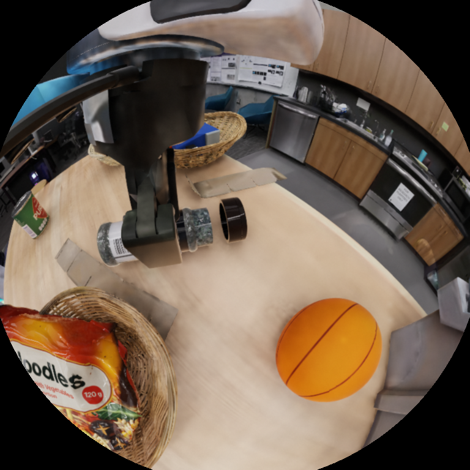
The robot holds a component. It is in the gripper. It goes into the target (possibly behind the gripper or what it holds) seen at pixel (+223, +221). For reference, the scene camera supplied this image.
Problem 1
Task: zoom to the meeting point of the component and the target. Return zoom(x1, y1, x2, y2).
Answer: zoom(90, 150, 270, 330)
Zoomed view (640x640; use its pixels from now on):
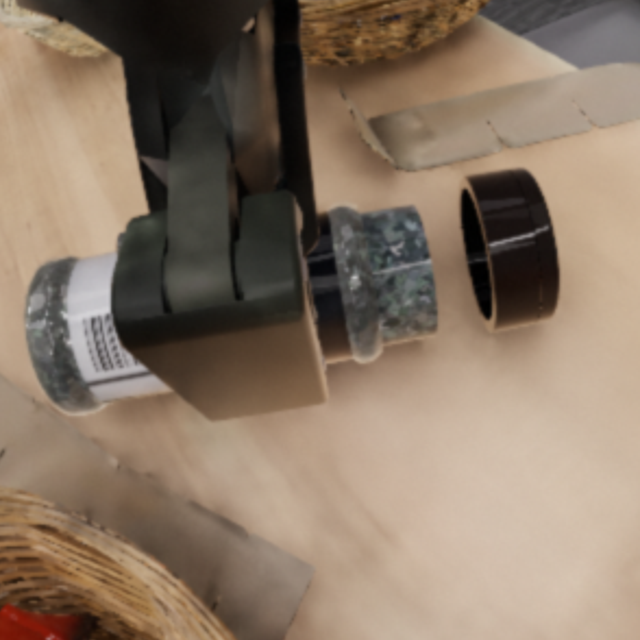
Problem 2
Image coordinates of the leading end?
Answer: x=421, y=270
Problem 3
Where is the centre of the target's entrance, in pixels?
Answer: x=475, y=254
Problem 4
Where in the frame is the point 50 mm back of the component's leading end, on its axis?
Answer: x=262, y=298
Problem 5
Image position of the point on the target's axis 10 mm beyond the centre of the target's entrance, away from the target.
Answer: x=444, y=260
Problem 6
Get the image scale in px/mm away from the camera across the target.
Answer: 0.5
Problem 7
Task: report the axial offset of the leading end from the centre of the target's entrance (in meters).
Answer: 0.0175 m
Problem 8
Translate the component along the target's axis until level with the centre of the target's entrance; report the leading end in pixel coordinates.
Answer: x=476, y=260
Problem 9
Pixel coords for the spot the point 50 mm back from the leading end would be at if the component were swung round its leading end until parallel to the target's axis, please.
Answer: x=265, y=301
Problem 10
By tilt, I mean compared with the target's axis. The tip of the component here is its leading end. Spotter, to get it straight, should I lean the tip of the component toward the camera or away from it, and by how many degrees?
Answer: Toward the camera, 5°
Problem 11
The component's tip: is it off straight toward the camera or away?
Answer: Away, by 5°.
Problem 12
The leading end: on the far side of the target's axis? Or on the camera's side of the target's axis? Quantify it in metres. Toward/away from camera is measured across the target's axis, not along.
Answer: Can't tell exactly from this view: probably between 0.0110 m to the camera's side and 0.0080 m to the far side. I'd look again from closer, or from another side.
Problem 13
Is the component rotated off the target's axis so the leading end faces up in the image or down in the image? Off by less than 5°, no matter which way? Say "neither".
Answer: neither
